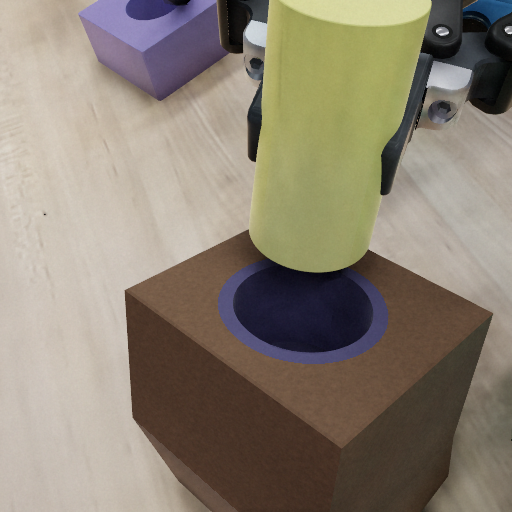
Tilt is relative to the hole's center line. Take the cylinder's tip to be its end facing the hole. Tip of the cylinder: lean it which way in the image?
Right
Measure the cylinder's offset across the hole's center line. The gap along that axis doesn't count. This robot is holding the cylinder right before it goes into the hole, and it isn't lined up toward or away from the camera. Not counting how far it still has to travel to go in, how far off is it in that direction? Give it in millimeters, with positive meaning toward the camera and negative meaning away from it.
-24 mm
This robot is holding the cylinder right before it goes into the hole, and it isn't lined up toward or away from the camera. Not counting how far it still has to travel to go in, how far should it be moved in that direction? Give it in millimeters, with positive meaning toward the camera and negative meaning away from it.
+24 mm
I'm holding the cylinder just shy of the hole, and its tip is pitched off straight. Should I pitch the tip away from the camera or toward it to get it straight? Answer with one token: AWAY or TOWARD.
TOWARD
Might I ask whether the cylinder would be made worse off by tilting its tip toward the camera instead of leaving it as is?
No
